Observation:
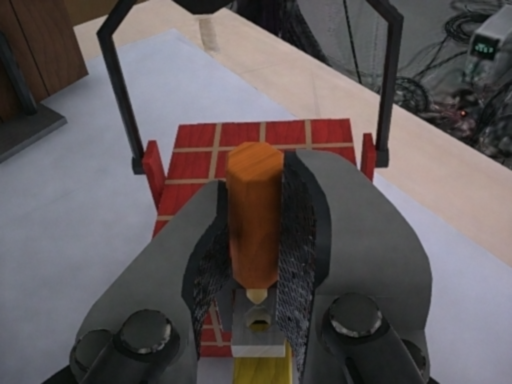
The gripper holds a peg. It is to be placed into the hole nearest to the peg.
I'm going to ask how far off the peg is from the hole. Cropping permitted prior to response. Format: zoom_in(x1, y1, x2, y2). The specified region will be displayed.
zoom_in(170, 200, 320, 350)
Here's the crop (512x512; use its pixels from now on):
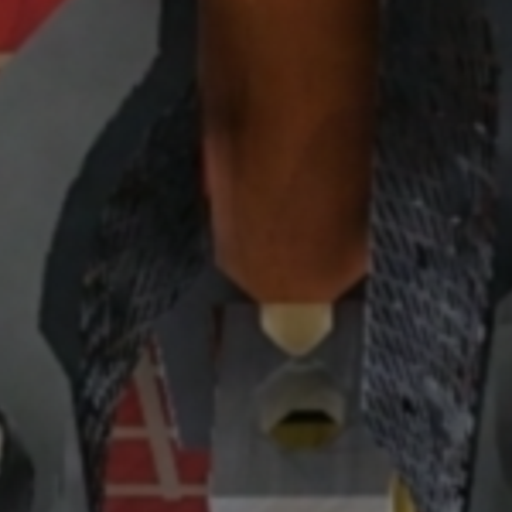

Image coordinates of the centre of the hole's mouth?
[302, 408]

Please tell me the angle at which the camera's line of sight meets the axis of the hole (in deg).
32 degrees

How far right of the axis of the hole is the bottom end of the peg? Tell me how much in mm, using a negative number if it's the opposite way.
0

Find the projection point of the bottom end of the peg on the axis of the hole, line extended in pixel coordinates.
[296, 366]

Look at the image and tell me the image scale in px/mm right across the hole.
11.0

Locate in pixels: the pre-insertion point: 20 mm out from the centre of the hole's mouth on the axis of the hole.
[285, 277]

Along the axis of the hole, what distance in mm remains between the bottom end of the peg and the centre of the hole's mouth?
7 mm

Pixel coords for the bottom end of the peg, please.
[297, 339]

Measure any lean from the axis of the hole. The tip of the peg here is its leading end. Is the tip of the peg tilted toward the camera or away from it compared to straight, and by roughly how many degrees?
Away from the camera, 3°

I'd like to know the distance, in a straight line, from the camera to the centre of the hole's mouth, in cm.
16.6 cm

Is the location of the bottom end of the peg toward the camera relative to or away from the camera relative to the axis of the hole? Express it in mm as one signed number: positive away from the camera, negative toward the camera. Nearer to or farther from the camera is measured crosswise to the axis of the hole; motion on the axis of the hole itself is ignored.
3

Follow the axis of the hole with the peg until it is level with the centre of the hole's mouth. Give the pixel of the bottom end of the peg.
[302, 382]

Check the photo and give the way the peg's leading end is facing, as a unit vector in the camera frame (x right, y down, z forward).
[0.01, 0.68, 0.73]

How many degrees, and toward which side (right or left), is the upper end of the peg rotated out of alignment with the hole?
3° to the right

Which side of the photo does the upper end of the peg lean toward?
The right.
